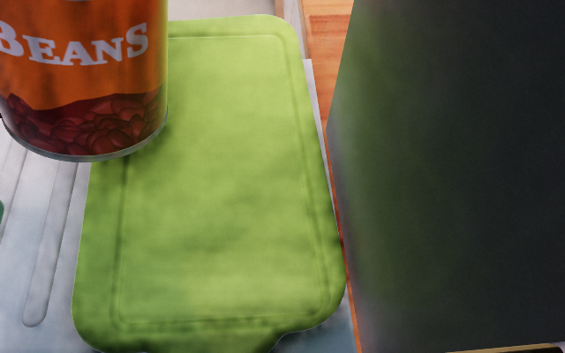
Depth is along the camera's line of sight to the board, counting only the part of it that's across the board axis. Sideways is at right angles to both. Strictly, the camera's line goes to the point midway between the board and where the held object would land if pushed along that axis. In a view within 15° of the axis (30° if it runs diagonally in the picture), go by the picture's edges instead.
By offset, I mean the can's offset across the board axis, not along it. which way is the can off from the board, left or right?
left

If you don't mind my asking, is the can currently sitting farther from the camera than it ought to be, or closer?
farther

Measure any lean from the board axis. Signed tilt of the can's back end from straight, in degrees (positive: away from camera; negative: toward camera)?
+3.3°

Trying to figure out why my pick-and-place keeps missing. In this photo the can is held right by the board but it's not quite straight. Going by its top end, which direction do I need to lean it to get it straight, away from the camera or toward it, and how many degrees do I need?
Toward the camera, 3.3°

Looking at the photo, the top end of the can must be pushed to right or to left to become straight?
left

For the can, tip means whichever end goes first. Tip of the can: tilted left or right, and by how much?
Left by 16.7°
